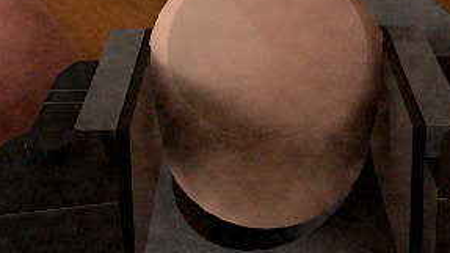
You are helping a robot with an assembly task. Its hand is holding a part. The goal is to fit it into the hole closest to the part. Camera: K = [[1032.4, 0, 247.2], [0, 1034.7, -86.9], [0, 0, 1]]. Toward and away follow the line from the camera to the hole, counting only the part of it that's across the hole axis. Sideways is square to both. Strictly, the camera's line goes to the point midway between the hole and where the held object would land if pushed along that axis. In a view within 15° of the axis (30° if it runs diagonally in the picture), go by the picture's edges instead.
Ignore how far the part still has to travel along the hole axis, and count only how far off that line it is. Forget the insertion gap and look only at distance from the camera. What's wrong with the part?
Too close to the camera.

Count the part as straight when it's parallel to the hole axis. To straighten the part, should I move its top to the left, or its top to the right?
Top to the left

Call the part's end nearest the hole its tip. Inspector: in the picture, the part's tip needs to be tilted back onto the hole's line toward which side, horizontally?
Right

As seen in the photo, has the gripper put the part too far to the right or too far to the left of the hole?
It has put it too far to the right.

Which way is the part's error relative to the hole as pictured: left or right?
Right

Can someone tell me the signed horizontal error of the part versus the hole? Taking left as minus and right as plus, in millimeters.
+2 mm

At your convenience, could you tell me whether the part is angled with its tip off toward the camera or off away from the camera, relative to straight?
Away

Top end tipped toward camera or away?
toward
